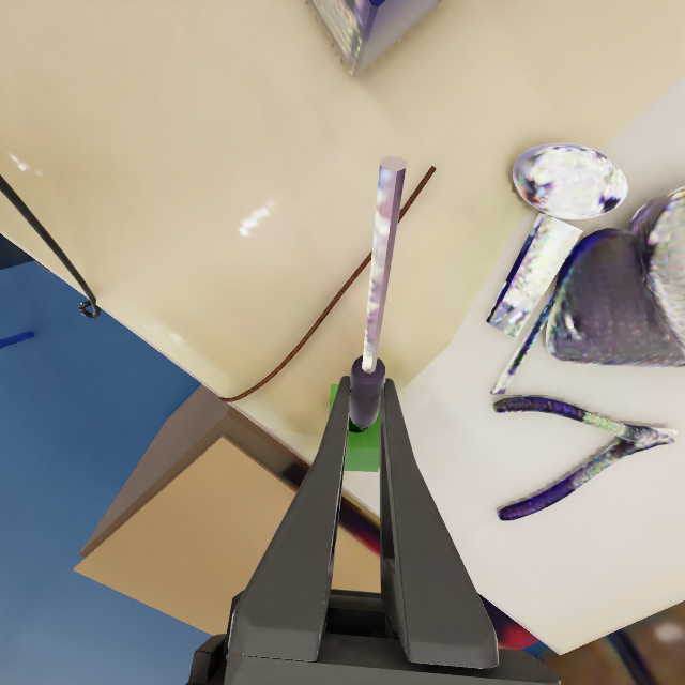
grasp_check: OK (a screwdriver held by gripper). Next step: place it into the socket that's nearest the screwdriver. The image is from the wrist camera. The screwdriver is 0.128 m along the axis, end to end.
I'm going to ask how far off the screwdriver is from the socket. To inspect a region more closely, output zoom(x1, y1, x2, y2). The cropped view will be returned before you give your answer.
zoom(290, 370, 400, 480)
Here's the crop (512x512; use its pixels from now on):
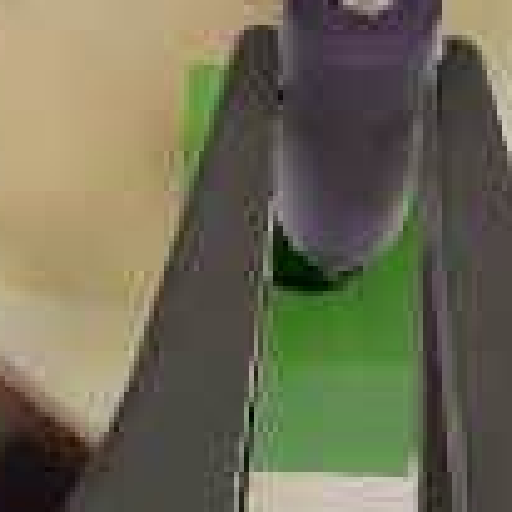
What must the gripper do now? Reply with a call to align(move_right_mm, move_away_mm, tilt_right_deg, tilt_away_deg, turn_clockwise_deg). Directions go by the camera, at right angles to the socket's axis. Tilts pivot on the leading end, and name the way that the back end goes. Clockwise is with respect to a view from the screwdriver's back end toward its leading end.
align(-3.0, -0.4, 0, 5, 0)
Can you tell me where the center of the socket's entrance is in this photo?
[309, 226]
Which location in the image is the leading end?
[339, 217]
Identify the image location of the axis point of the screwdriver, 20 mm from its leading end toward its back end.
[347, 148]
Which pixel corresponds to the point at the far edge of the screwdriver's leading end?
[343, 162]
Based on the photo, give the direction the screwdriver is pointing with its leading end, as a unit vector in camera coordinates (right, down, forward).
[0.01, 0.51, 0.86]
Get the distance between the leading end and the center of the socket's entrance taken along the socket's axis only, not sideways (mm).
2.2
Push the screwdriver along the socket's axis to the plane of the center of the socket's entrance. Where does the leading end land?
[338, 226]
